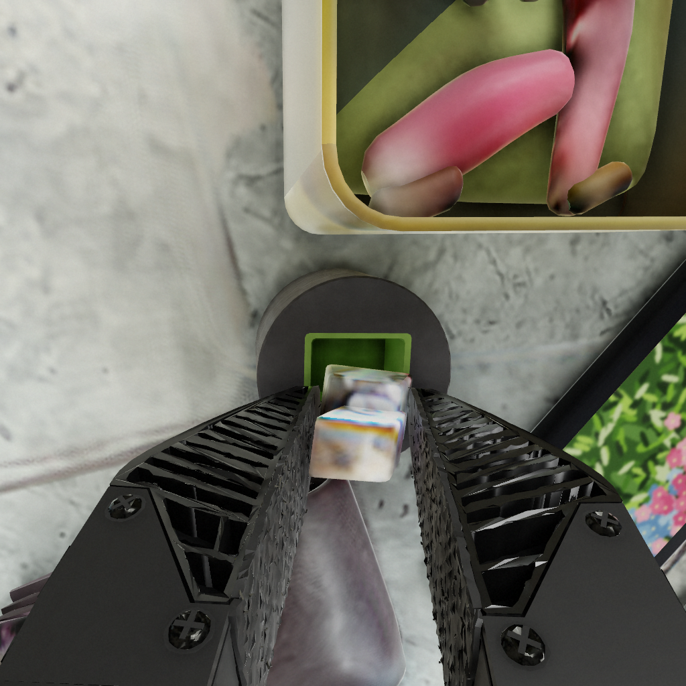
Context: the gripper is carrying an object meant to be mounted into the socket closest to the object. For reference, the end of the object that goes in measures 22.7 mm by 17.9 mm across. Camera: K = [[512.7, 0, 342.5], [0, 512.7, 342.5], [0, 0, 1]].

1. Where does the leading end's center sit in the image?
[364, 402]
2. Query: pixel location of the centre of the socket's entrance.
[357, 375]
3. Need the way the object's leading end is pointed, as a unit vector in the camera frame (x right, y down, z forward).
[-0.09, -0.11, 0.99]
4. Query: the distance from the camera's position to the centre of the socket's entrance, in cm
13.6 cm
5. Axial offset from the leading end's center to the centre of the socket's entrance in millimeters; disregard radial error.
4.8 mm
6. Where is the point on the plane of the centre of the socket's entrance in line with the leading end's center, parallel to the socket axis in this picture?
[360, 396]
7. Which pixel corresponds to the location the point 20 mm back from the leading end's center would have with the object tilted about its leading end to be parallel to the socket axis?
[384, 429]
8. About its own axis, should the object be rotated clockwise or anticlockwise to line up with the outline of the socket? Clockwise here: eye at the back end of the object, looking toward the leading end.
Anticlockwise
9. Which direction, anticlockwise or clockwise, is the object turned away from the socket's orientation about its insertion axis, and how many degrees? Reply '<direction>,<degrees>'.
clockwise,6.5
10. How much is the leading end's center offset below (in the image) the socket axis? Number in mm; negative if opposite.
5.8
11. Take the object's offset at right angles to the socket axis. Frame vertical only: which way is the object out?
Toward the bottom
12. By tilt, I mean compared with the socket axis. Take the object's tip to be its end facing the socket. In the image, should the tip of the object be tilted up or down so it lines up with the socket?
up
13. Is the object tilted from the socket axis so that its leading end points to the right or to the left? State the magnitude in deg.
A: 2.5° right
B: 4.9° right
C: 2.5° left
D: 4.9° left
B
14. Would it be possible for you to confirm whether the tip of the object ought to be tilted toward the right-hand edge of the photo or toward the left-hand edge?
It ought to be tilted toward the left-hand edge.
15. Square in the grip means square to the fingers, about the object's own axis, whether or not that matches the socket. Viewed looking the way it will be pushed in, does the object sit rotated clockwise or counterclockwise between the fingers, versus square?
clockwise
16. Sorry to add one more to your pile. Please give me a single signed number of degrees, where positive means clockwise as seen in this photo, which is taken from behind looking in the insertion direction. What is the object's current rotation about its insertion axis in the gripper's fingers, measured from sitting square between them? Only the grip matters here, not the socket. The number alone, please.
7.2
